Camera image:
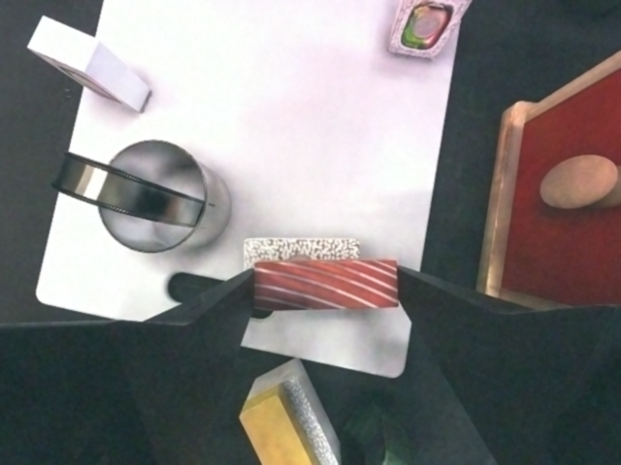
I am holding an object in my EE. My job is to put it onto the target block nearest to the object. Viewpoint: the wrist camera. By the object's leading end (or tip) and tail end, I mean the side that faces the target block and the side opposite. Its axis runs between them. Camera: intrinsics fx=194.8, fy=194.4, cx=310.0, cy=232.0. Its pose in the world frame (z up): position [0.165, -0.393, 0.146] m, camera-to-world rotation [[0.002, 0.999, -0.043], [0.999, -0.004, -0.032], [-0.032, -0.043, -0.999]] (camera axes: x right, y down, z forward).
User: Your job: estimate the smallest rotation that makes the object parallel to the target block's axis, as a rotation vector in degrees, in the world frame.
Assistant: [4, 0, 0]

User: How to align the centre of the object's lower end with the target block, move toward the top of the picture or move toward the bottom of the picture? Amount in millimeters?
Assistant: up, 5.7 mm

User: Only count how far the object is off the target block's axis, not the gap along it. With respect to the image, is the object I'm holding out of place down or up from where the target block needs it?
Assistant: down

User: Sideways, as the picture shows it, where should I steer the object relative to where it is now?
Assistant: Further left

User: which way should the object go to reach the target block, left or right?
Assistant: left

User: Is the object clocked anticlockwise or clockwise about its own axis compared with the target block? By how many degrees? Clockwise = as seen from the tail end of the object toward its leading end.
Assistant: anticlockwise, 0.6 degrees

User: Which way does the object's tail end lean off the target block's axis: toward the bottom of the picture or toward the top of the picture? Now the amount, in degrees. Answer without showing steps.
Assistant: up, 0.2 degrees

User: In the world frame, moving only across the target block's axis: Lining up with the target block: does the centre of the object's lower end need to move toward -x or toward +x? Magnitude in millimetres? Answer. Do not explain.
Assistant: -x, 5.8 mm

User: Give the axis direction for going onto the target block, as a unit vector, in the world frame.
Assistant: [0.00, 0.00, -1.00]

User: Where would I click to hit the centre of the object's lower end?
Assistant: (324, 280)

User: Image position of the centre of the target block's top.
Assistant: (301, 269)

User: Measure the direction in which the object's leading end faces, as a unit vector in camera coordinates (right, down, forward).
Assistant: [-0.05, 0.05, 1.00]

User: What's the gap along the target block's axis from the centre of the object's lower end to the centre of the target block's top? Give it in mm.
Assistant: Unclear from nearly end-on: roughly 0 to 9 mm. A look from the side would settle it.

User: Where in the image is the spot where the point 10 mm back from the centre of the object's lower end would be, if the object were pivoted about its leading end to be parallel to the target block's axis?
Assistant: (325, 284)

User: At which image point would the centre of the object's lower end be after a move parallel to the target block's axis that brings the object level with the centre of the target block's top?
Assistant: (324, 279)

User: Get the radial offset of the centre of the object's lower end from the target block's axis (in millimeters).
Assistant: 15.1 mm
